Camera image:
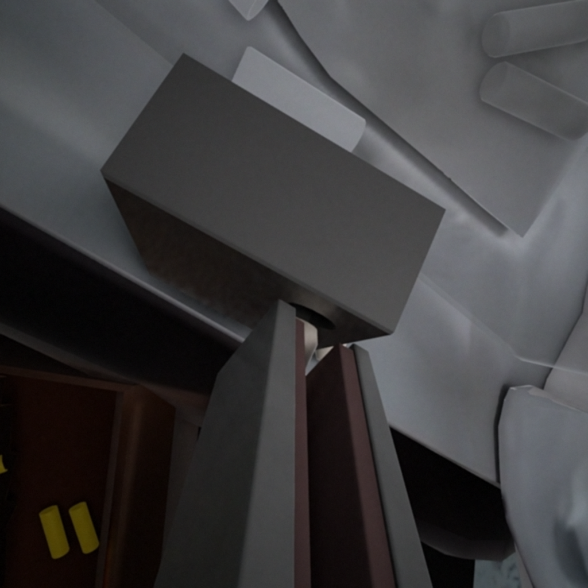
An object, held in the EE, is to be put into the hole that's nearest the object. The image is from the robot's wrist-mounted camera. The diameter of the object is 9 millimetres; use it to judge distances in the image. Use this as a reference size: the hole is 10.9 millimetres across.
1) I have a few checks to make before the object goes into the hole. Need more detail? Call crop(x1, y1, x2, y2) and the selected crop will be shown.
crop(230, 240, 360, 370)
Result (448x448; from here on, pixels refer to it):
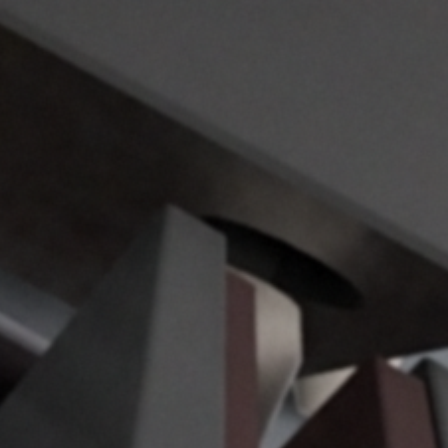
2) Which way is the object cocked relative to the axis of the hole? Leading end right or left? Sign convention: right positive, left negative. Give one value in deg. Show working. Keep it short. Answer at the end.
Leading end at (248, 280)
10 mm back along its center line: (172, 440)
If it were straight, that would be at (170, 440)
The difference has a component of 2.1 px right
At about 18.21 px/mm, that's 2.1 / 18.21 = 0.1 mm
Its tail end leans asin(0.1 / 10) = 1° that way, so its leading end points left
Answer: -1
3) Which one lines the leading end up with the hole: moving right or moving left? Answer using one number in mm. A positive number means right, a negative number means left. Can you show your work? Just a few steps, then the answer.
Leading end at (248, 280), hole at (276, 263)
Gap along the axis ≈ 1.2 mm
Pushed straight in, it lands at (257, 261)
Its miss has a component of 17.3 px left
Scale that way ≈ 17.73 px/mm
Offset = 17.3 / 17.73 = 1.0 mm
Answer: 1.0
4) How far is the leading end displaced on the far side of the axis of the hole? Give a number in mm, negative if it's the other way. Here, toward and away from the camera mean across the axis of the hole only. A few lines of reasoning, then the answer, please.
Leading end at (248, 280), hole at (276, 263)
Gap along the axis ≈ 1.2 mm
Pushed straight in, it lands at (257, 261)
Its miss has a component of 6.3 px away from the camera
Scale that way ≈ 4.08 px/mm
Offset = 6.3 / 4.08 = 1.5 mm
Answer: 1.5
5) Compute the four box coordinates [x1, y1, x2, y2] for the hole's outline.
[189, 214, 365, 310]
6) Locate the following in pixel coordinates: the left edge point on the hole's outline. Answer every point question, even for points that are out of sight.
(187, 220)
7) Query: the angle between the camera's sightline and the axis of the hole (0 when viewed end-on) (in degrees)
77
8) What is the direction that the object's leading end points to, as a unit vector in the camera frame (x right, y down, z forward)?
[0.43, -0.86, 0.27]
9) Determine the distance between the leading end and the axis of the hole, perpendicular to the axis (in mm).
1.8
